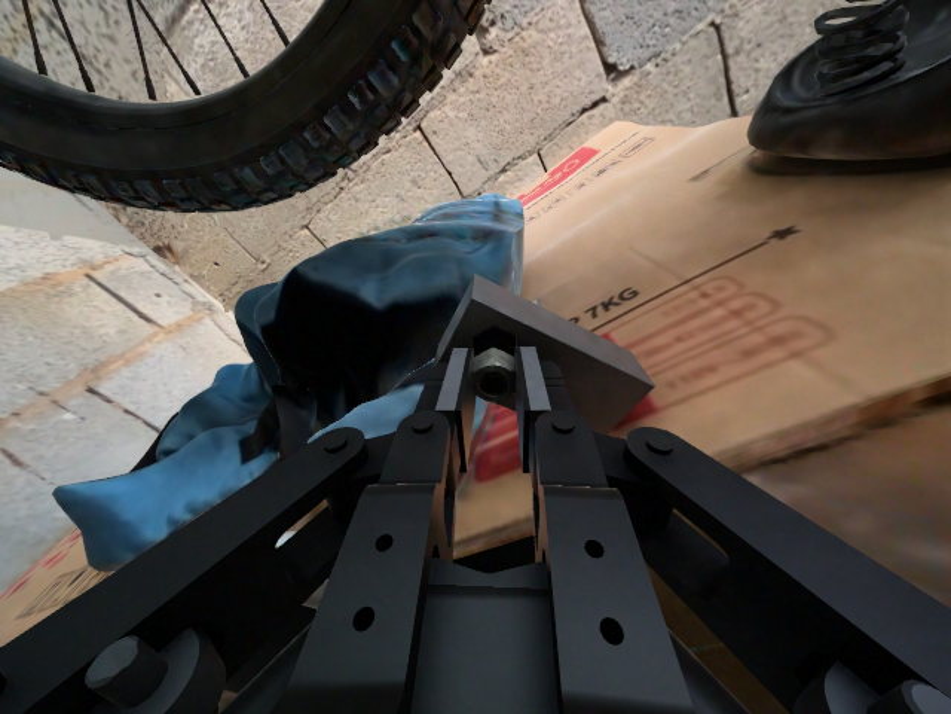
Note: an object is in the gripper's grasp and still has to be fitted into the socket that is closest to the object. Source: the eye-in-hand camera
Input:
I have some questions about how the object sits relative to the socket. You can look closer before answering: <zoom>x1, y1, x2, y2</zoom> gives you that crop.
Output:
<zoom>410, 270, 560, 420</zoom>
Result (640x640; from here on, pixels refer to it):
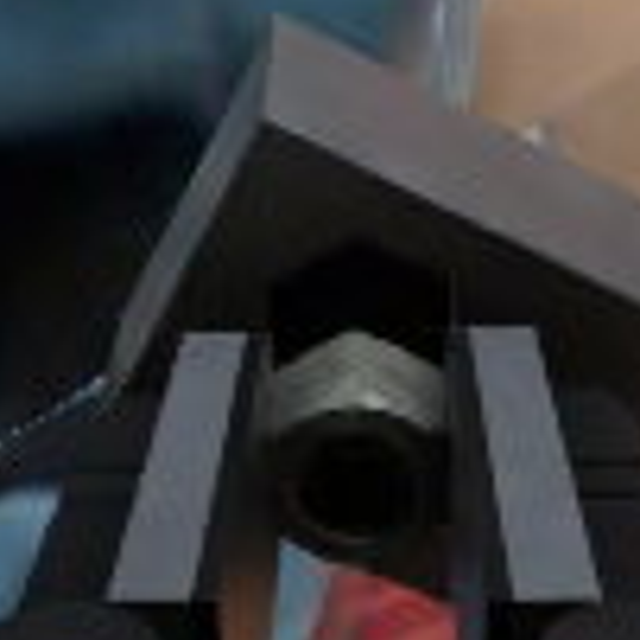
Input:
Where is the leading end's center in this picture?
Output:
x=356, y=414
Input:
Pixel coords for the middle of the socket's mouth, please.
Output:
x=358, y=335
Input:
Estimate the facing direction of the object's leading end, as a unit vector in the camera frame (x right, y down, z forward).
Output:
[0.05, -0.48, 0.87]
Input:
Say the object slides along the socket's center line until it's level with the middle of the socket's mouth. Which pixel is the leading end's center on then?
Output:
x=355, y=354
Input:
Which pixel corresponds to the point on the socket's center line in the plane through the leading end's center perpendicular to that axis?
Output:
x=360, y=395
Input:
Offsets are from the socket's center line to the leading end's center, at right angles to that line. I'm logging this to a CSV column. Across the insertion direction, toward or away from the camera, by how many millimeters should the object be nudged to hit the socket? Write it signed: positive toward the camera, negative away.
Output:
1.9
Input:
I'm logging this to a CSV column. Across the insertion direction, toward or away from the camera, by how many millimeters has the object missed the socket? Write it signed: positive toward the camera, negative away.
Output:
-1.9
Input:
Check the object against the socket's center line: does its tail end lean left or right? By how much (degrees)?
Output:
Left, 1 degree
